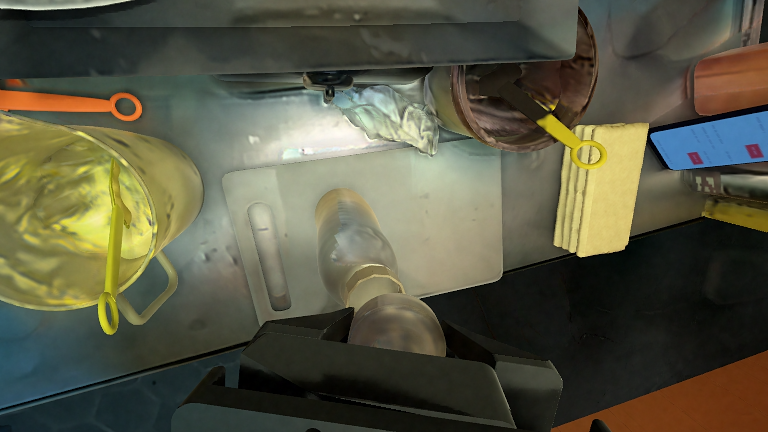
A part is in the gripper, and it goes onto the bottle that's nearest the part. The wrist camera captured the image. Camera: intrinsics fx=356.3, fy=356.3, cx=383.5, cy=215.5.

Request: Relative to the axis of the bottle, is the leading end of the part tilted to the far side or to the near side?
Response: Far side
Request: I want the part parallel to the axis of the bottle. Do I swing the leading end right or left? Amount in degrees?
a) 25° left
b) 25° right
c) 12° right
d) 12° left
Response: d
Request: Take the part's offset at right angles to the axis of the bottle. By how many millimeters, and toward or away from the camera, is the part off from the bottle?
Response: 10.9 mm toward the camera.
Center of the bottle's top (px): [376, 302]
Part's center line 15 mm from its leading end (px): [394, 349]
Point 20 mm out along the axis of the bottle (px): [383, 319]
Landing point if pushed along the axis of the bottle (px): [375, 286]
